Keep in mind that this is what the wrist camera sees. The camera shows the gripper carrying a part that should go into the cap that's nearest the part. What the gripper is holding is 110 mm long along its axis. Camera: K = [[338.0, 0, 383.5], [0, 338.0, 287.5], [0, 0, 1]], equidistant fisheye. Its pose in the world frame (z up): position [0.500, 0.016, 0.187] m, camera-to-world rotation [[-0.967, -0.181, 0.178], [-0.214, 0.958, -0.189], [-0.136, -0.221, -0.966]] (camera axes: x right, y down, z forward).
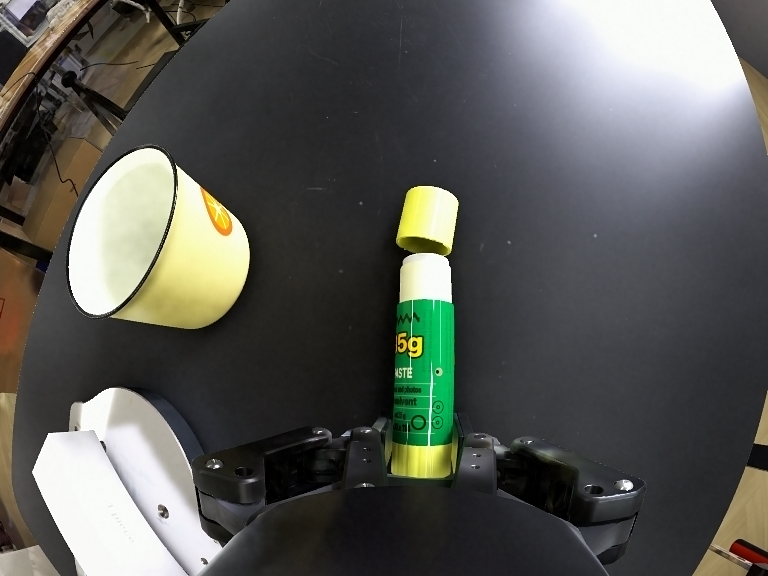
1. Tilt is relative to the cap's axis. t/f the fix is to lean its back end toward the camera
false
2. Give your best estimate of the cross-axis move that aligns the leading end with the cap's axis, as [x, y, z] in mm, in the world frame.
[2.5, 0.0, 3.4]
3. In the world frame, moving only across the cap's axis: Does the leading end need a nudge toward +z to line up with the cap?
Yes
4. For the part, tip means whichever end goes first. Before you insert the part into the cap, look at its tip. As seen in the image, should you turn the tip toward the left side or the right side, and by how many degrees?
The right side, 10 degrees
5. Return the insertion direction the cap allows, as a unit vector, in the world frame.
[0.00, -1.00, 0.00]
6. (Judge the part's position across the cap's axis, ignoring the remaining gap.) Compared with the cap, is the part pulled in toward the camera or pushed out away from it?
Pushed out
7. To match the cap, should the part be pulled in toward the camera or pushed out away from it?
Pulled in
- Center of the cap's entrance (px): (423, 247)
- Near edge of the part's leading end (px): (427, 252)
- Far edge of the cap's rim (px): (421, 254)
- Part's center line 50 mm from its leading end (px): (424, 354)
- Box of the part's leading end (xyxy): [402, 252, 448, 269]
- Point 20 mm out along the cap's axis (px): (416, 282)
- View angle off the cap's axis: 71°
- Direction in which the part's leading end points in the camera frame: [0.04, -0.95, 0.30]
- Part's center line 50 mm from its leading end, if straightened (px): (406, 353)
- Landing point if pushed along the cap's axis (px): (427, 249)
